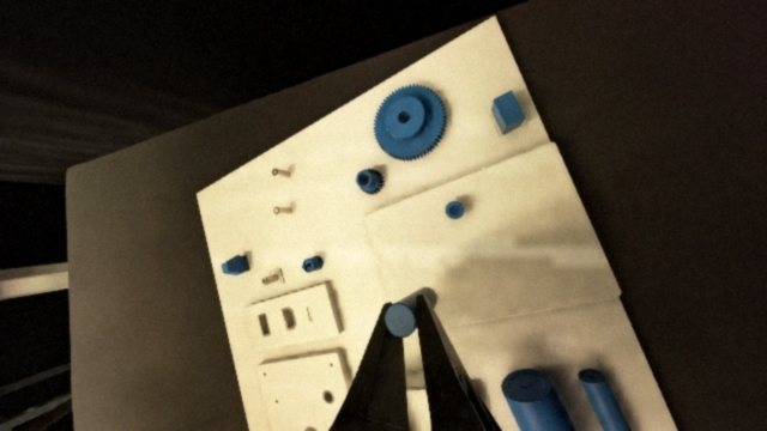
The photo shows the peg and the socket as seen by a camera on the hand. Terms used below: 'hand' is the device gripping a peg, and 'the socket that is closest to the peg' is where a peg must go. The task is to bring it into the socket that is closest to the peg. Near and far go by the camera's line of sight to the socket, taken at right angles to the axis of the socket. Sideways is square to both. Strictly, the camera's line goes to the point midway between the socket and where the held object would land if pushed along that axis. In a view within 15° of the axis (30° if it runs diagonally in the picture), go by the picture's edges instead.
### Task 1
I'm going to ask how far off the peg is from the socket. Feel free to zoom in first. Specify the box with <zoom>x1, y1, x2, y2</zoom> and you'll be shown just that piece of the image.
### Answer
<zoom>360, 240, 480, 360</zoom>
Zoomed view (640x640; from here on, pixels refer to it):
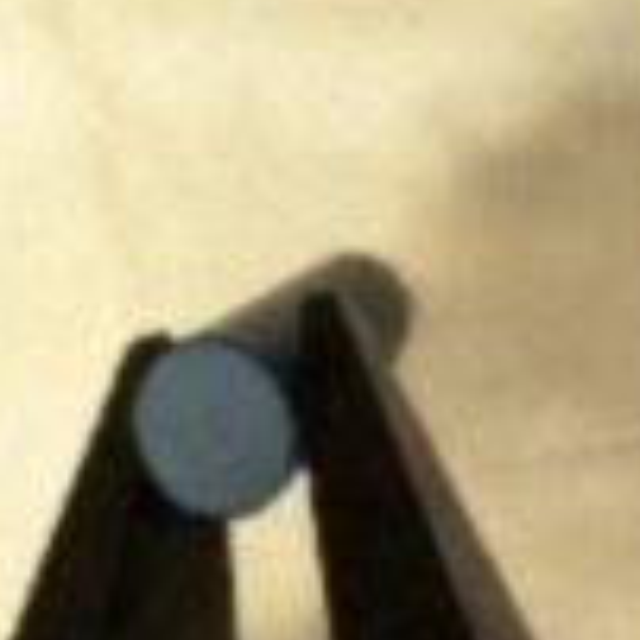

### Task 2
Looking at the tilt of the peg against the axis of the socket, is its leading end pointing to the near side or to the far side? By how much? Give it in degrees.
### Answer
5° to the far side

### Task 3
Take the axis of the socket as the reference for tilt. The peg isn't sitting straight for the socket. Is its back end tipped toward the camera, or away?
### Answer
Toward

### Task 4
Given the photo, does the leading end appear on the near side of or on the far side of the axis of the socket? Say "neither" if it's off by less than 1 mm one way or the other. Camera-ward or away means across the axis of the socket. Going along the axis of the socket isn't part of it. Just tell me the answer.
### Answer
near side

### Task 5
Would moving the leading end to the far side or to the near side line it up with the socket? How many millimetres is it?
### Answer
8.3 mm to the far side

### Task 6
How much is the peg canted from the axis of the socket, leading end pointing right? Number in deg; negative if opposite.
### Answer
6

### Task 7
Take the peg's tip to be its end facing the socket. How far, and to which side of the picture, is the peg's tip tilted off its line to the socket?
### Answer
6° to the right
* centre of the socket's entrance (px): (357, 308)
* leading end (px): (343, 323)
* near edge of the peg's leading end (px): (373, 270)
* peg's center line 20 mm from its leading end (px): (300, 358)
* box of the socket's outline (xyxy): [302, 252, 412, 363]
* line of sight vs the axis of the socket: 22°
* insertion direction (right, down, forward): [0.36, 0.00, 0.93]

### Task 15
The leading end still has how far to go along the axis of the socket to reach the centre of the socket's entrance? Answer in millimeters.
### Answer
Can't tell exactly at this size: roughly 20 to 41 mm. A closer look would settle it.
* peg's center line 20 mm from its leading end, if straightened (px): (309, 383)
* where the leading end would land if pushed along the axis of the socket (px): (378, 260)
